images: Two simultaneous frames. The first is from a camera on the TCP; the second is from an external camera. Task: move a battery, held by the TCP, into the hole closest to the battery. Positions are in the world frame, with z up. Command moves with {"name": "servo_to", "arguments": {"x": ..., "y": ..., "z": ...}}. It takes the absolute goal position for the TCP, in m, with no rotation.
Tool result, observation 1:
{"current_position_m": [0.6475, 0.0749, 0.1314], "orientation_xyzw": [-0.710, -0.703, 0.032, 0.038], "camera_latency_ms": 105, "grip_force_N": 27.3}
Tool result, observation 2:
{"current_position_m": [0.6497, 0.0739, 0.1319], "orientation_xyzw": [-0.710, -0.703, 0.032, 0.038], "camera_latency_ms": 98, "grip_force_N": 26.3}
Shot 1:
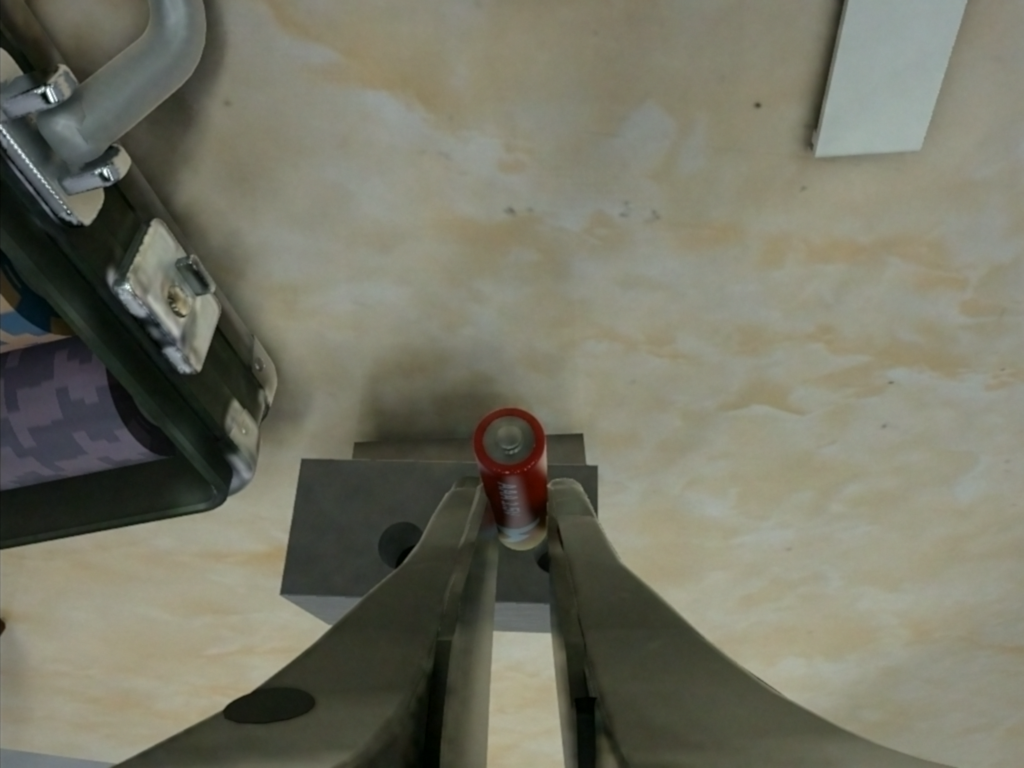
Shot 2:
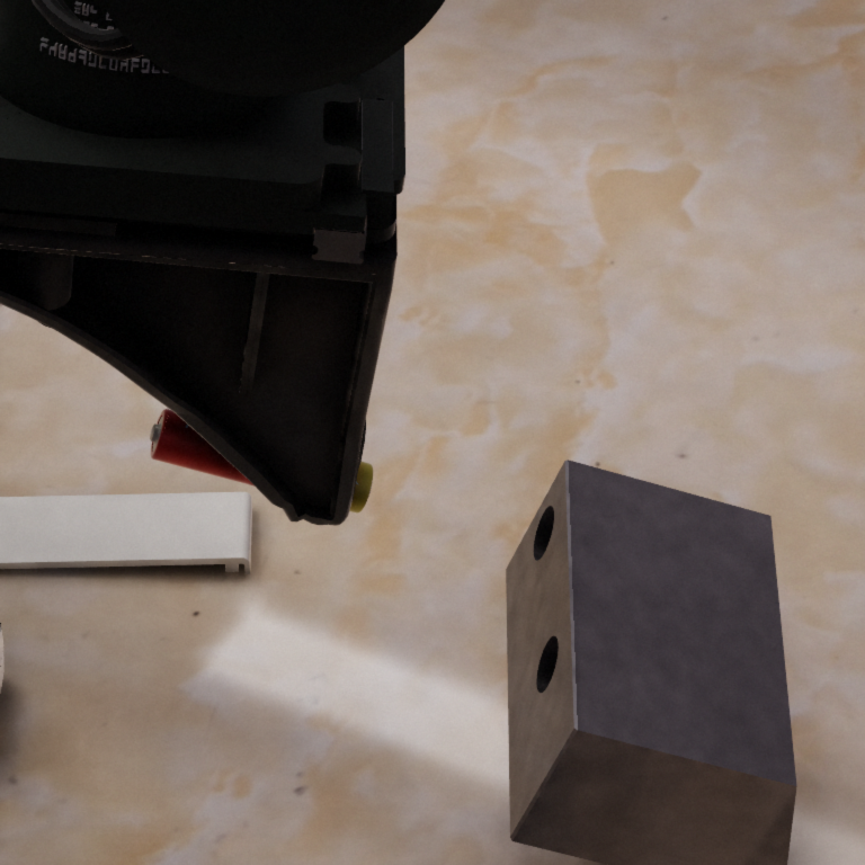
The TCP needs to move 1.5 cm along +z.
{"name": "servo_to", "arguments": {"x": 0.6497, "y": 0.0739, "z": 0.1469}}
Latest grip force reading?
26.3 N
